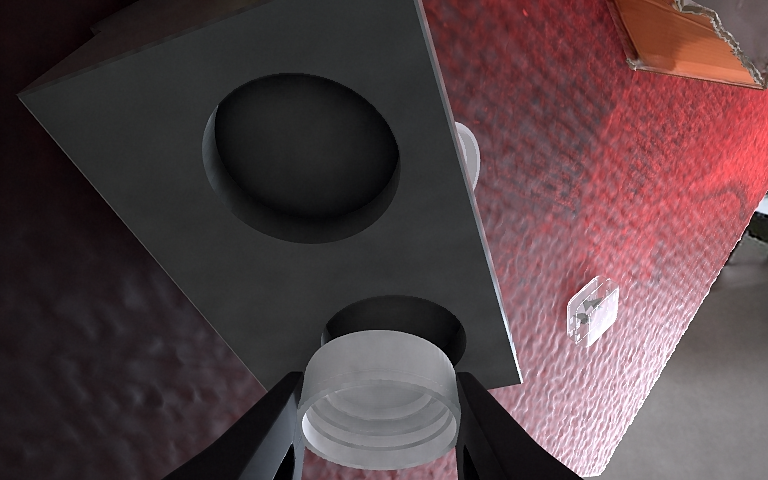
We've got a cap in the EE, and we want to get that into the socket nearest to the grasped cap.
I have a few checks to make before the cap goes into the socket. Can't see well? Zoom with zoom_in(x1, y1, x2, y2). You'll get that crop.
zoom_in(260, 200, 540, 480)
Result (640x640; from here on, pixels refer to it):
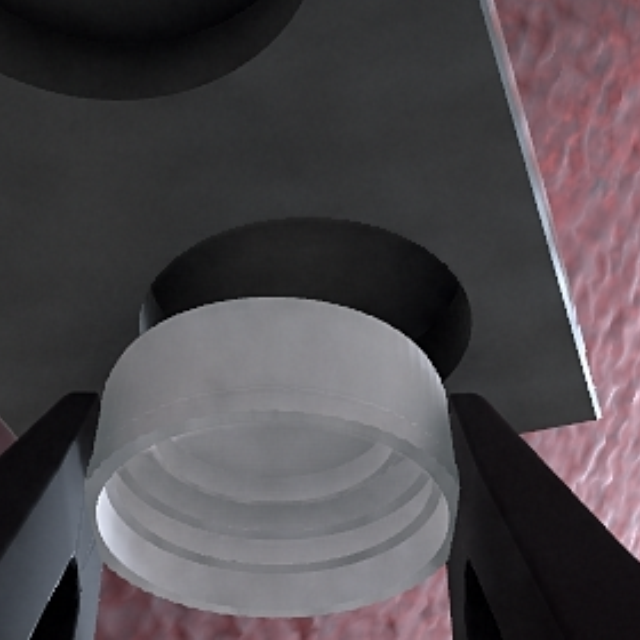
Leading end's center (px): [275, 397]
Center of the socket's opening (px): [305, 333]
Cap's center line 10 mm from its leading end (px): [273, 488]
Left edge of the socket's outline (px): [140, 333]
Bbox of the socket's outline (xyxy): [139, 217, 471, 428]
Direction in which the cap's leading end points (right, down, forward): [0.01, -0.64, 0.77]
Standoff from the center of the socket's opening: 8 mm
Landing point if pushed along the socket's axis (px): [275, 331]
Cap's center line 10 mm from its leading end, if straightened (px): [274, 489]
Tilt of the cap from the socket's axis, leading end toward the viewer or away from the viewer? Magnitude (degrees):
0 deg
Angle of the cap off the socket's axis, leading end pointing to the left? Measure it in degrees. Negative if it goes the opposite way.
0
